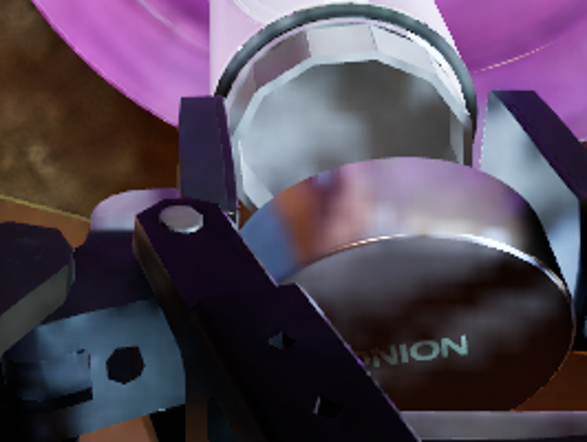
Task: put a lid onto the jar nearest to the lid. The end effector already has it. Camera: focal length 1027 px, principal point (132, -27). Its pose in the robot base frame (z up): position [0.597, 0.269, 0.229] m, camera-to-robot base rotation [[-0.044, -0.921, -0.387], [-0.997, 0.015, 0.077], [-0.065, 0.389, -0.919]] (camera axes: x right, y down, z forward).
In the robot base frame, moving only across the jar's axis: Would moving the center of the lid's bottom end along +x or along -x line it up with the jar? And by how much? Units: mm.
+x, 4.2 mm
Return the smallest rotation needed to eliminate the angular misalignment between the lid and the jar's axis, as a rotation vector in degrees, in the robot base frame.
[-3, 12, 0]
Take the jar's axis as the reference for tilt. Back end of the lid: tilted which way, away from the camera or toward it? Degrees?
Away from the camera, 12°
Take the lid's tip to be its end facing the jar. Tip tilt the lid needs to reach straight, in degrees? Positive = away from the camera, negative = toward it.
+12°
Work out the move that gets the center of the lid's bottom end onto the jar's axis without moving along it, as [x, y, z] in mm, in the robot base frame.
[4.2, 1.6, 0.0]
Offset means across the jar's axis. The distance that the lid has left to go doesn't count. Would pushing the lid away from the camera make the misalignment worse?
Yes
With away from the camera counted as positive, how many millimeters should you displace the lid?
-4.4 mm
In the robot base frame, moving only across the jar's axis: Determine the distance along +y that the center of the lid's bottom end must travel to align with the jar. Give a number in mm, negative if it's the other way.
1.6
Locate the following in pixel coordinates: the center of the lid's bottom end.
(382, 270)
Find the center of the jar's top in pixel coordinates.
(352, 158)
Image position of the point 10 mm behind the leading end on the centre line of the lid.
(398, 333)
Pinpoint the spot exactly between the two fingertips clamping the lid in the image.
(345, 149)
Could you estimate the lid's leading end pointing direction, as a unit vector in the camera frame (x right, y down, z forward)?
[0.00, -0.57, 0.82]
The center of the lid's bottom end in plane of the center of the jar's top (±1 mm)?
no
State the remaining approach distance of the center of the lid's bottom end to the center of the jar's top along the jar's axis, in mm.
21.1 mm
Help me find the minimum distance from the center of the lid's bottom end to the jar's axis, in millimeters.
4.5 mm
